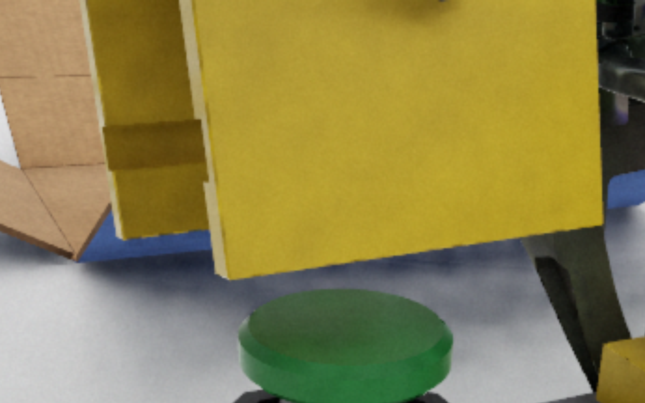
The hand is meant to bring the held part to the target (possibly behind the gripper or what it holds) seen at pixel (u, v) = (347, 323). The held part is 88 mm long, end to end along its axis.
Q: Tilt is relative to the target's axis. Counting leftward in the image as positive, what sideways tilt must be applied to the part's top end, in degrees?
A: -7°
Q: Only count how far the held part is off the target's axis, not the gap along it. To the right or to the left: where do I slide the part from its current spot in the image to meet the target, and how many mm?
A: To the right, 2 mm
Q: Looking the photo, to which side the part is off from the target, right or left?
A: Left
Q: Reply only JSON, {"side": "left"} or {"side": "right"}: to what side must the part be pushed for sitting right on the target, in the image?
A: {"side": "right"}
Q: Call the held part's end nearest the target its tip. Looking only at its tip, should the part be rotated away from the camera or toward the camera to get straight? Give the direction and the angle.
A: Away from the camera, 11°
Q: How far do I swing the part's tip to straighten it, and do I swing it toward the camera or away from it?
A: 11°, away from the camera
